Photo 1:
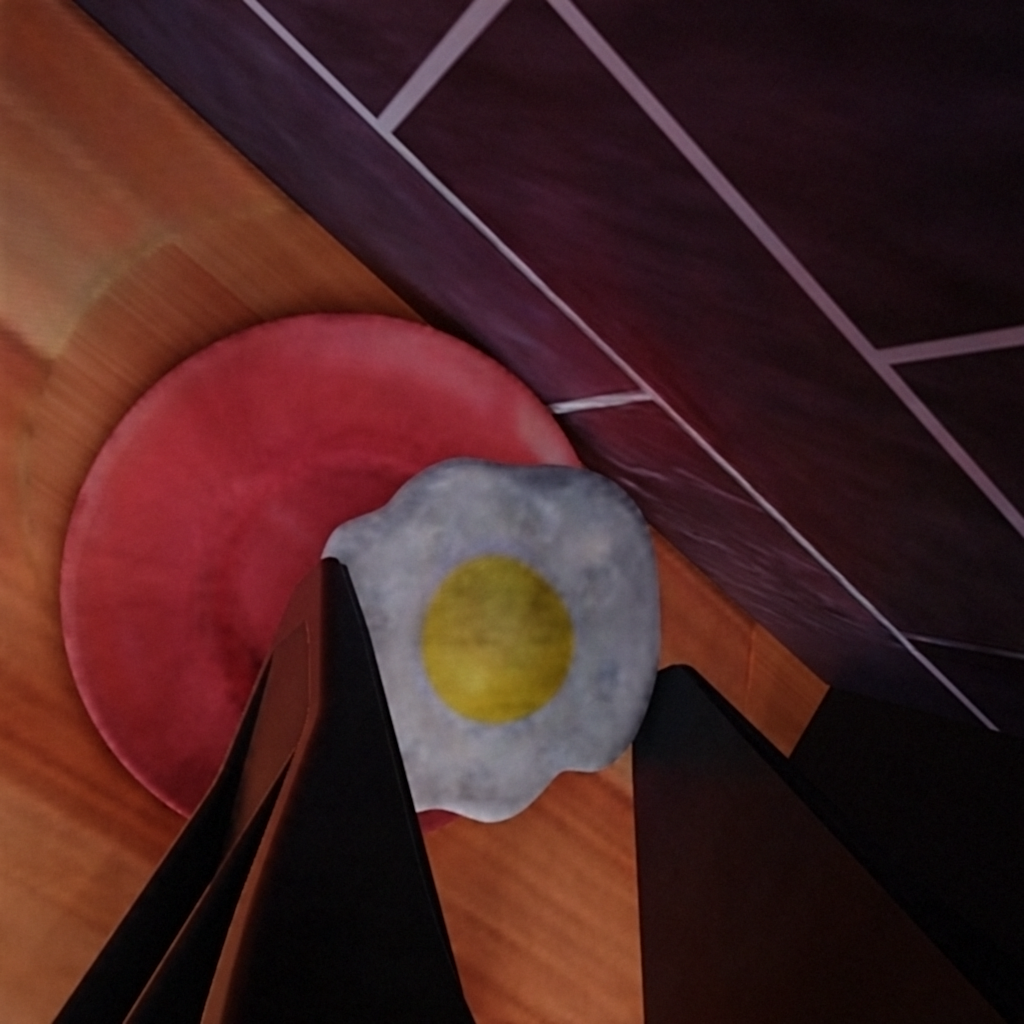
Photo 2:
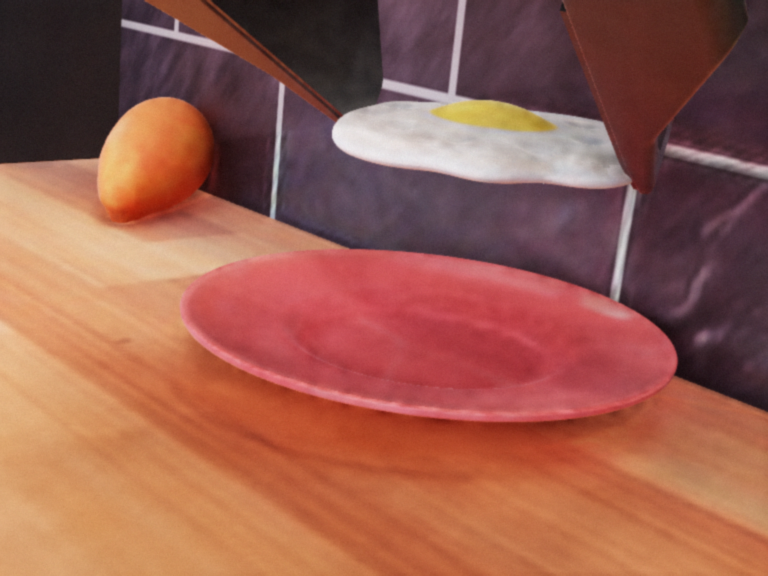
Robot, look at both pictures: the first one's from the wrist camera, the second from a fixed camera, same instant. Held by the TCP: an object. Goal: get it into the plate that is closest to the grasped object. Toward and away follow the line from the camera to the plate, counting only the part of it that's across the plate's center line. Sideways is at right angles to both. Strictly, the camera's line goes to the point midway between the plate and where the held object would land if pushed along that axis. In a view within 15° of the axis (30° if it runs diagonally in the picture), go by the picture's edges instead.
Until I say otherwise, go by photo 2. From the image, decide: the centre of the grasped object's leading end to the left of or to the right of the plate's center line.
Right

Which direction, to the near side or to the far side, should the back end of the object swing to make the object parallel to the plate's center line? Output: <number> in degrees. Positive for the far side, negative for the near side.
1

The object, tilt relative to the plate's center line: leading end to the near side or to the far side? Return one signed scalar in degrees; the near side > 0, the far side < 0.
-1

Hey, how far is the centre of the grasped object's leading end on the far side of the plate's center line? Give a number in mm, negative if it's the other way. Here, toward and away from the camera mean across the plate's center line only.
-4

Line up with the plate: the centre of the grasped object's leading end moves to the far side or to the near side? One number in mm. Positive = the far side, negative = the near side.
4
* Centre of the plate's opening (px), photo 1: [369, 589]
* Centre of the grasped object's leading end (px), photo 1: [484, 634]
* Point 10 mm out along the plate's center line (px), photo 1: [386, 595]
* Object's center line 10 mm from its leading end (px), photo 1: [512, 646]
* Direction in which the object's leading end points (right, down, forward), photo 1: [-0.41, -0.05, 0.91]
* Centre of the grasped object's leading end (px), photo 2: [490, 155]
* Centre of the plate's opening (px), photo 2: [431, 319]
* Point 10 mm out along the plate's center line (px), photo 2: [437, 270]
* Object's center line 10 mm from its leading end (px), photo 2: [497, 101]
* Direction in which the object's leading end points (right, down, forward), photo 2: [-0.09, 0.95, 0.31]
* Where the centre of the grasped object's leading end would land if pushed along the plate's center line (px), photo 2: [468, 330]
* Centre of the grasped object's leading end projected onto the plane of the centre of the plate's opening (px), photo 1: [410, 606]

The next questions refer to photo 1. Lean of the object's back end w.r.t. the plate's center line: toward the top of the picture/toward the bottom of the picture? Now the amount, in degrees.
1° down

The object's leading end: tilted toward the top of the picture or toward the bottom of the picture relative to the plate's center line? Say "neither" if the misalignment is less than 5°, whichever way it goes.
neither
